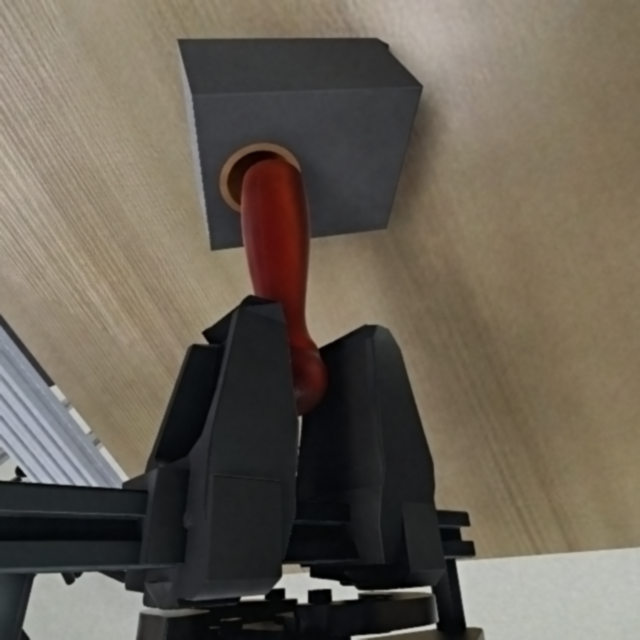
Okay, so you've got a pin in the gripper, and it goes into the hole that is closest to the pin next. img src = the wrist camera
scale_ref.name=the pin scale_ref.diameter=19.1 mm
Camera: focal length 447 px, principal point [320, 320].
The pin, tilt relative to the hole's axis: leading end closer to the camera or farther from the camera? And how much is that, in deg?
Closer, 4.6°

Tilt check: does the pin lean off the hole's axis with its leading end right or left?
Right

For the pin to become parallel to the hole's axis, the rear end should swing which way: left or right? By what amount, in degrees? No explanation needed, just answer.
Right, 12.4°

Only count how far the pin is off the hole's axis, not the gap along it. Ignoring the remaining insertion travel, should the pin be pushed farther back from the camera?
Yes.

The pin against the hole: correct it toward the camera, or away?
away

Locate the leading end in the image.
[273, 182]

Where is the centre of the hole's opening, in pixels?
[261, 182]

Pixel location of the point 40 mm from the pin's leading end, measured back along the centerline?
[280, 293]

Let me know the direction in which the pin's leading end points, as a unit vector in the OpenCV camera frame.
[-0.10, -0.85, 0.52]

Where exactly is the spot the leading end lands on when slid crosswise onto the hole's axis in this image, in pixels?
[266, 195]

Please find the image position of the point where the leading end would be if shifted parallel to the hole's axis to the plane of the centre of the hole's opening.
[268, 169]

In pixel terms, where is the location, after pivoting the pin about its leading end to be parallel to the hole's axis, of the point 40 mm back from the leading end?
[310, 275]

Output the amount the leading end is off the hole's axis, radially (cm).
0.47 cm
